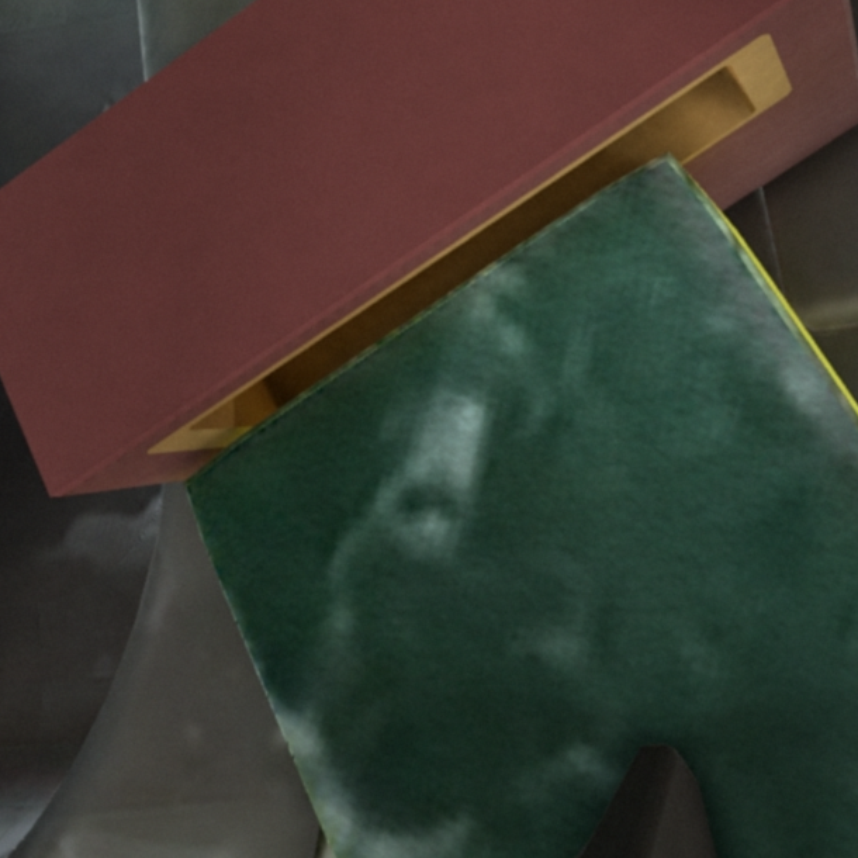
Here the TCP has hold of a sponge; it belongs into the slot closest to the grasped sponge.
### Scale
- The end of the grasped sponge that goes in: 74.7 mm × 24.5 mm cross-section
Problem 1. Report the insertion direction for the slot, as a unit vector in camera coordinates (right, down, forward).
[-0.49, -0.81, 0.32]
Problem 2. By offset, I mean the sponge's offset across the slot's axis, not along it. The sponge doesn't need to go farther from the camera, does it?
No, it doesn't.
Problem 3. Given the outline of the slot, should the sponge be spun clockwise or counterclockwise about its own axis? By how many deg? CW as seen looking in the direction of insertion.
1° counterclockwise
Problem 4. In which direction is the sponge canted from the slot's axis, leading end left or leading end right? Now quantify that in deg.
0°
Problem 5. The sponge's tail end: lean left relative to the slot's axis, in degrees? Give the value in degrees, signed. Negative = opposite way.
0
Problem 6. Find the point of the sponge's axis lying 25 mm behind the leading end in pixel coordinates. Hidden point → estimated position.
x=542, y=498
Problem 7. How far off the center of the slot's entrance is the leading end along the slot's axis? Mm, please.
2 mm
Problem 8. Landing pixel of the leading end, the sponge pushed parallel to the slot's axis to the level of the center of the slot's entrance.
x=441, y=313
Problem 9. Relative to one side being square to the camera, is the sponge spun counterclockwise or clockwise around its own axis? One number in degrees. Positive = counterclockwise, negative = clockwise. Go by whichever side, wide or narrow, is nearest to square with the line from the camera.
16
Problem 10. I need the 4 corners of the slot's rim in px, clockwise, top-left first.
x=184, y=430, x=729, y=62, x=757, y=111, x=288, y=424
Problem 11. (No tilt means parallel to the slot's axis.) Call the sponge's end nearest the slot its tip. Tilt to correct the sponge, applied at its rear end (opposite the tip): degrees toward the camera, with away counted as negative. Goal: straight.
-4°
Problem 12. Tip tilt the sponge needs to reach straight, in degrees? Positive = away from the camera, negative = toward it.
-4°
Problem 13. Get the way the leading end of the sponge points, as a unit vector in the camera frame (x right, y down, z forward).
[-0.48, -0.78, 0.39]
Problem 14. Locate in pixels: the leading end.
x=448, y=325
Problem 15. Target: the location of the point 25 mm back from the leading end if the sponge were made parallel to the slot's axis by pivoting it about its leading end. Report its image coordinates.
x=545, y=498
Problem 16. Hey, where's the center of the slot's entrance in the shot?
x=482, y=264
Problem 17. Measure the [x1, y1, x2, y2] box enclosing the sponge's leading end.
[175, 141, 701, 475]
